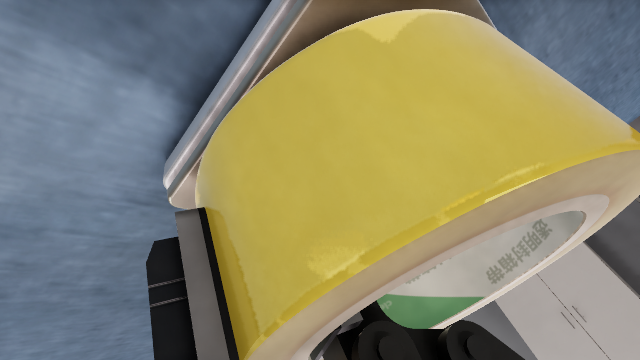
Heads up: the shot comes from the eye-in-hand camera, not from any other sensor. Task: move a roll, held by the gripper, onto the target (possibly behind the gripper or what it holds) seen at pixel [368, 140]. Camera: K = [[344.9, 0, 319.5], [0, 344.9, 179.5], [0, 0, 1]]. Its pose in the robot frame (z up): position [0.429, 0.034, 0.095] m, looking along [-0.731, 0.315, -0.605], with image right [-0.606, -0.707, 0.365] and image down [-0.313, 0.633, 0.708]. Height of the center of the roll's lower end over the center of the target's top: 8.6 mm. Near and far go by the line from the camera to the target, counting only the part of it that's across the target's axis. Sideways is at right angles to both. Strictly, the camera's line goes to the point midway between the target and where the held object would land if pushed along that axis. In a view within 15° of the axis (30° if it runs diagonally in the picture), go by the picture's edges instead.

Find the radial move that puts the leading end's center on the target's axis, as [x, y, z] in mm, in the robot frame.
[-0.5, -7.4, 0.0]
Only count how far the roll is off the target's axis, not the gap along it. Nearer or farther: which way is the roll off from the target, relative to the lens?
Farther
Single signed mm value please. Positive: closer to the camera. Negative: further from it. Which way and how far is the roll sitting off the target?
-1.1
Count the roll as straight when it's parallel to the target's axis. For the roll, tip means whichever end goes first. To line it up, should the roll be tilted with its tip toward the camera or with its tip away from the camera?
Tilt it 3° with its tip away from the camera.
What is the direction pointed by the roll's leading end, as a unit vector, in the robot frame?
[0.05, -0.02, -1.00]
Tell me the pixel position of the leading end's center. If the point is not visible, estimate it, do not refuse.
x=363, y=170
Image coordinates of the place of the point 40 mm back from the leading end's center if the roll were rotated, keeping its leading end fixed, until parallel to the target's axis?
x=428, y=273
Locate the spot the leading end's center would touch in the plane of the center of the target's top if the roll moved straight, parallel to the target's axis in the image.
x=352, y=153
